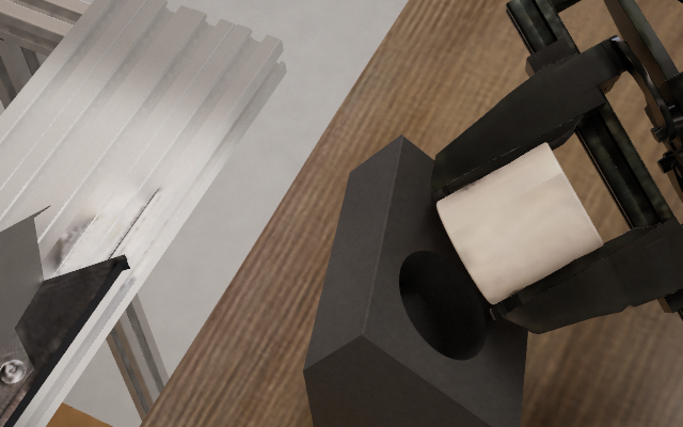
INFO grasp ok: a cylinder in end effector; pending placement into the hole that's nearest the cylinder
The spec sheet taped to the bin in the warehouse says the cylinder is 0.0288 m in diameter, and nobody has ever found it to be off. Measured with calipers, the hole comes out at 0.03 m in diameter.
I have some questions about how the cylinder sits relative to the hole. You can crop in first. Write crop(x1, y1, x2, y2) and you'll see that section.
crop(383, 100, 683, 400)
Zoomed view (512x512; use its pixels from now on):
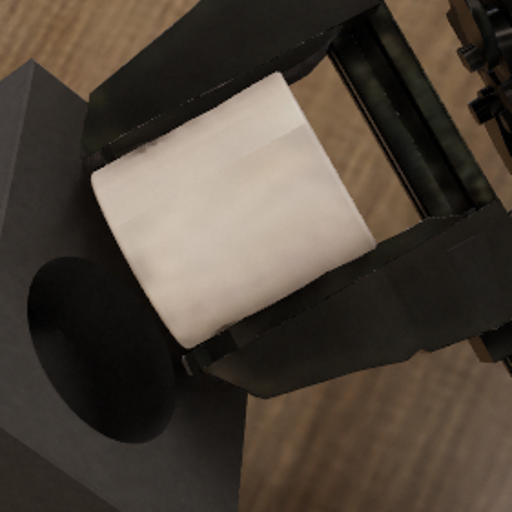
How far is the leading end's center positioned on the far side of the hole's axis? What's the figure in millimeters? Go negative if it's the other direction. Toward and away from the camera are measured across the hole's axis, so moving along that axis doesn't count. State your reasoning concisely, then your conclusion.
Leading end at (138, 262), hole at (103, 348)
Gap along the axis ≈ 11.4 mm
Pushed straight in, it lands at (83, 296)
Its miss has a component of 11.0 px away from the camera
Scale that way ≈ 3.99 px/mm
Offset = 11.0 / 3.99 = 2.8 mm
Answer: 2.8
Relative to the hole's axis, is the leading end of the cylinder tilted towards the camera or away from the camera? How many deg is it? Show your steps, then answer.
If it were straight, the cylinder would be seen about 56° from end-on
It's seen about 84° from end-on
Its tail end leans 84 - 56 = 28° away from the camera, so its leading end points towards the camera
Answer: towards, 28°
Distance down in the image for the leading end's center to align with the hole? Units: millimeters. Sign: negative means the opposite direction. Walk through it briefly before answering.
Leading end at (138, 262), hole at (103, 348)
Gap along the axis ≈ 11.4 mm
Pushed straight in, it lands at (83, 296)
Its miss has a component of 54.7 px up in the image
Scale that way ≈ 6.85 px/mm
Offset = 54.7 / 6.85 = 8.0 mm
Answer: 8.0
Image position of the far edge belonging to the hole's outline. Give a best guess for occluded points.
(152, 317)
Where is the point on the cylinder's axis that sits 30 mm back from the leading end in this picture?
(323, 160)
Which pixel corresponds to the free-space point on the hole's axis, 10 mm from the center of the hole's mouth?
(151, 319)
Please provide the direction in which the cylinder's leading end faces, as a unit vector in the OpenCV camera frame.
[-0.86, 0.48, 0.16]
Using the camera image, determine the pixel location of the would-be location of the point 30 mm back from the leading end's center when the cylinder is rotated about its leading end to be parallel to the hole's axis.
(294, 164)
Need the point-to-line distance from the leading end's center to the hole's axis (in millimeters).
8.4 mm
